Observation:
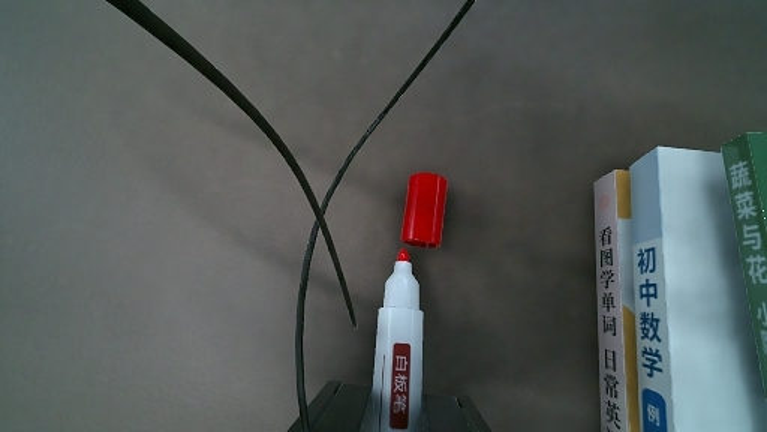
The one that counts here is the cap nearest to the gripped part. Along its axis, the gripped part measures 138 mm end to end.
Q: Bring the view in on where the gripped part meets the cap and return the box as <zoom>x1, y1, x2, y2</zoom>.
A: <zoom>320, 150, 470, 300</zoom>
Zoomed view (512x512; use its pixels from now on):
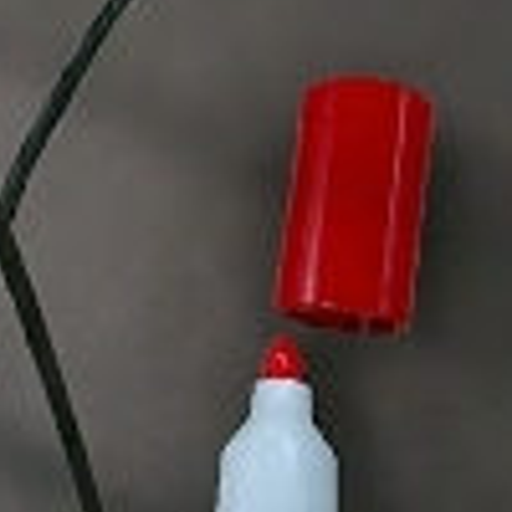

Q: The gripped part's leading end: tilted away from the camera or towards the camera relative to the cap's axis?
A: away

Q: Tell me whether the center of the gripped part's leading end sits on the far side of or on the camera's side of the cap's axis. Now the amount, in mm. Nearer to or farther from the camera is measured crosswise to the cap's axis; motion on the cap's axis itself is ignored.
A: Can't tell exactly from this view: somewhere between 14.0 mm to the camera's side and 2.0 mm to the far side. A closer look or another angle would help.
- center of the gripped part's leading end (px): [284, 339]
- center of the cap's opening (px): [340, 321]
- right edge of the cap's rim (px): [397, 329]
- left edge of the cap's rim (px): [284, 313]
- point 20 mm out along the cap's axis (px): [319, 487]
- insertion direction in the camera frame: [0.15, -0.96, 0.23]
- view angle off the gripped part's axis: 71 degrees
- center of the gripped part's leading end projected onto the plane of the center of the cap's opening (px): [288, 309]
